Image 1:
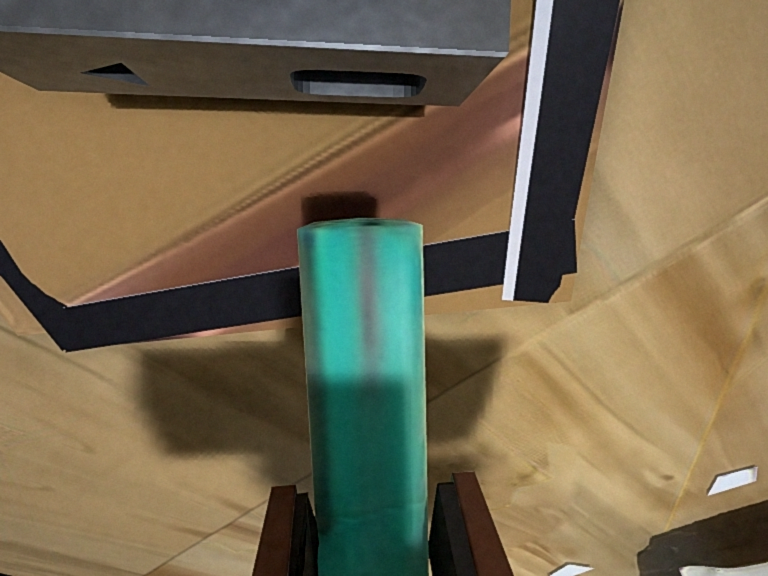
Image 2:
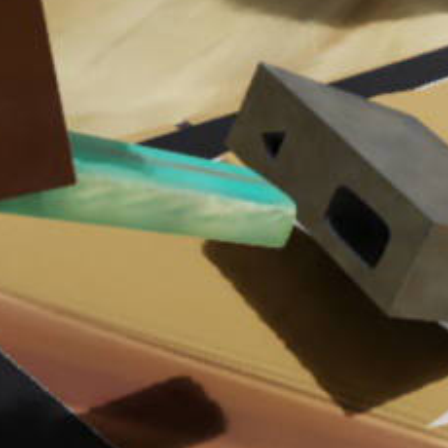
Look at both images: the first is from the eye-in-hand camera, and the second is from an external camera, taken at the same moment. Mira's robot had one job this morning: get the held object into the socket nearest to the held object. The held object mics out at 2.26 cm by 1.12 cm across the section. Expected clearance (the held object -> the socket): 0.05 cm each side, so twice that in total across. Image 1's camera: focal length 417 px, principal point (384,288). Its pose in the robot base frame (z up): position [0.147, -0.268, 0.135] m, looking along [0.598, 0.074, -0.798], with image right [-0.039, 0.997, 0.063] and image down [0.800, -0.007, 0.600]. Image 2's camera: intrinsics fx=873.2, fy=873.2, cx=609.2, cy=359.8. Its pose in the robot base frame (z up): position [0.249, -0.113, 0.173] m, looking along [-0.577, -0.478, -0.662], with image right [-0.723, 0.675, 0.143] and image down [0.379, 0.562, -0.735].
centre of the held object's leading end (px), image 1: (360,217)
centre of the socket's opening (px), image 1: (358,84)
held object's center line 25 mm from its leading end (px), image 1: (365,349)
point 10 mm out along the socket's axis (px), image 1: (358,142)
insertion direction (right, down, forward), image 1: [0.00, -0.99, -0.12]
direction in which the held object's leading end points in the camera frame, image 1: [-0.03, -0.99, -0.15]
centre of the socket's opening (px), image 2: (355,226)
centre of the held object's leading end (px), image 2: (267,207)
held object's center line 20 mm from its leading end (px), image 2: (176,192)
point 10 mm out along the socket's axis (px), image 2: (319,219)
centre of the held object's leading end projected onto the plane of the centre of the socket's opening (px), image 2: (356,226)
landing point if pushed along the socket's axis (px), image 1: (359,84)
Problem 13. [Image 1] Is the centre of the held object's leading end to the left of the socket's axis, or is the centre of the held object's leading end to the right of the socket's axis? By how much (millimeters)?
0.2 mm right
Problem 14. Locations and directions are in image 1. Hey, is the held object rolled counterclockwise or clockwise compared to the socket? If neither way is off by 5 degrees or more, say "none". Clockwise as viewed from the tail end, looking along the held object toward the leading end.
counterclockwise
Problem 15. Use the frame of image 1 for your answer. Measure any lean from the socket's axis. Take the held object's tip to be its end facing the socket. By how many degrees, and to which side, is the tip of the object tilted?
2.0° to the left
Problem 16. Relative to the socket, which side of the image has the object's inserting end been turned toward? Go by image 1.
Left
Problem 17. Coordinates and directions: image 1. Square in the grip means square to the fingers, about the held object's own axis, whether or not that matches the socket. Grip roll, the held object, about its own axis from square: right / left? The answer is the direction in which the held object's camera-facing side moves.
left
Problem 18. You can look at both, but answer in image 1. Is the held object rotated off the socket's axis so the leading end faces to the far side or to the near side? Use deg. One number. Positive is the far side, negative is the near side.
-1.2
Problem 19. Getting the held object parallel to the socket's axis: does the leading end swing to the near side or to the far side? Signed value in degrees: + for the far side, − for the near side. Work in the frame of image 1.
1.2
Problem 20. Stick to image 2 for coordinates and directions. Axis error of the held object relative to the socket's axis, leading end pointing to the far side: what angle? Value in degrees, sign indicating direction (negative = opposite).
1.5
